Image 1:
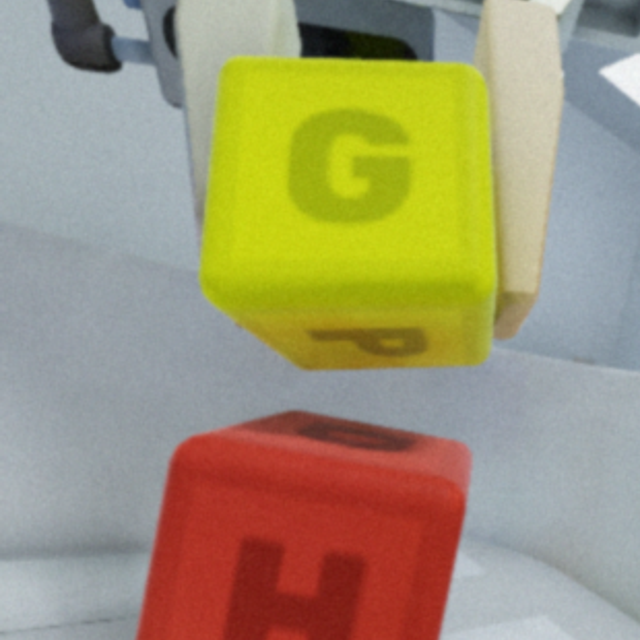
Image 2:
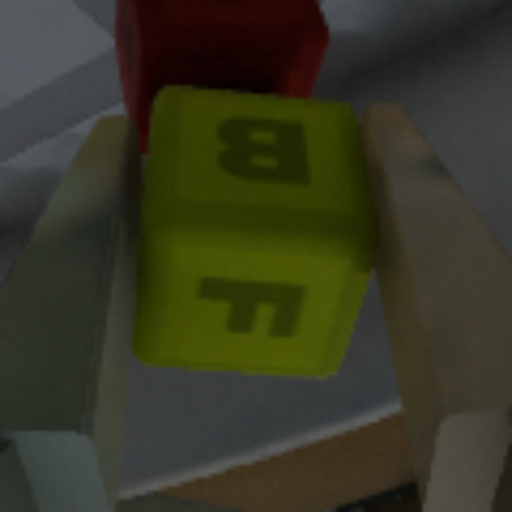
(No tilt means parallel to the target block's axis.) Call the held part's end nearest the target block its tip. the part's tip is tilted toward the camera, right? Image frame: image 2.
no
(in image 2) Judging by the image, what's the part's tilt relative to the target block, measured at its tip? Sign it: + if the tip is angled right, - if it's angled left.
8°
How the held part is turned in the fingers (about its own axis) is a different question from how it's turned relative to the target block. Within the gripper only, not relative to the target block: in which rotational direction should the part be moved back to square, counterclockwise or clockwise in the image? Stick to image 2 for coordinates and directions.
Counterclockwise
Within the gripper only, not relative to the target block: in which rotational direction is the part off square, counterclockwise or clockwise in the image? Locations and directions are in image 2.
Clockwise
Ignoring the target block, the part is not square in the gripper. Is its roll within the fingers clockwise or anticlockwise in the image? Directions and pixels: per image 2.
Clockwise
